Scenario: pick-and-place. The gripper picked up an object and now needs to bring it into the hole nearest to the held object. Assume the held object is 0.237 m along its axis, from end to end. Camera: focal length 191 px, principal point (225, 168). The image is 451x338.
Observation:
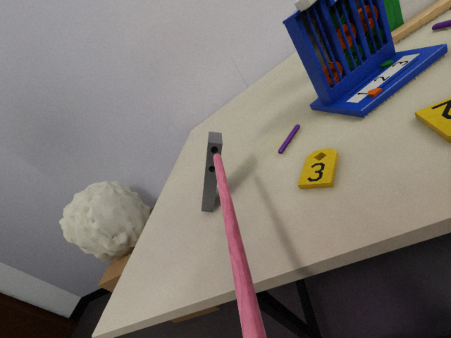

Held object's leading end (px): (216, 154)
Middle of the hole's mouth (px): (214, 149)
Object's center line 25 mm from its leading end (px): (218, 163)
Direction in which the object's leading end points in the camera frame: [-0.13, -0.48, 0.87]
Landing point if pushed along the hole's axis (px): (216, 149)
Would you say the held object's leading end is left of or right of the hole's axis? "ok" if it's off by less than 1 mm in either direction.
Right
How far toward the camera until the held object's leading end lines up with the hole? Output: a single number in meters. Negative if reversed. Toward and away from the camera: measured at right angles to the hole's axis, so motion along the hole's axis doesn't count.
-0.0002
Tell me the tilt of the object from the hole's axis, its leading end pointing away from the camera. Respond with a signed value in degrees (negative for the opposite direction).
0.6
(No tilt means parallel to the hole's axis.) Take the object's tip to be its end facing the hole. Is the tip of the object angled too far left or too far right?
Too far left
